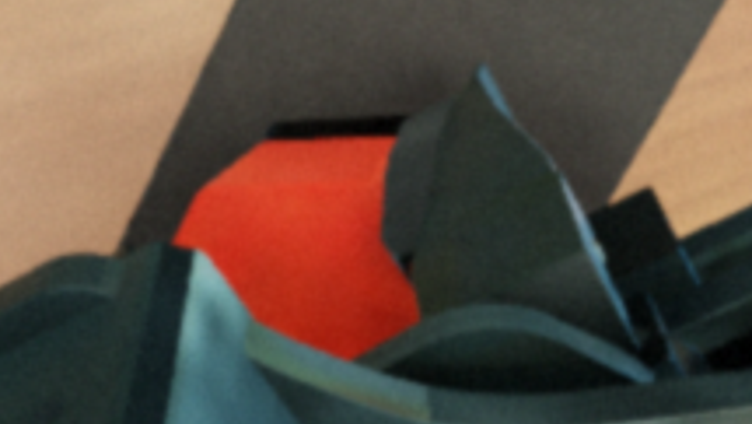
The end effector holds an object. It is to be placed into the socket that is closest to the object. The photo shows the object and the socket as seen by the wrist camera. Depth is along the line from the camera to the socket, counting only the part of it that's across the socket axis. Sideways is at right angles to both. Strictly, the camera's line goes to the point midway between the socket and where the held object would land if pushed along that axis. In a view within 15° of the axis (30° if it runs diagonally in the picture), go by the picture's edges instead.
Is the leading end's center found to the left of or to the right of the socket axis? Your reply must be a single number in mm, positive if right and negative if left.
0.1
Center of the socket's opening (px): (351, 235)
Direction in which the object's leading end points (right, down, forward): [0.11, -0.20, 0.97]
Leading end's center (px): (342, 261)
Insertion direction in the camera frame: [0.07, -0.21, 0.97]

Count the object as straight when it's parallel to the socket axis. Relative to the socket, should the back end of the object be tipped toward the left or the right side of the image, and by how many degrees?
Toward the right side, 3 degrees

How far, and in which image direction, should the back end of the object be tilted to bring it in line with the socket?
3° to the right
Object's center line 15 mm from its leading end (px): (320, 298)
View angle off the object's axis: 18°
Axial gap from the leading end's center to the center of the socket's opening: 11.3 mm
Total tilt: 3°
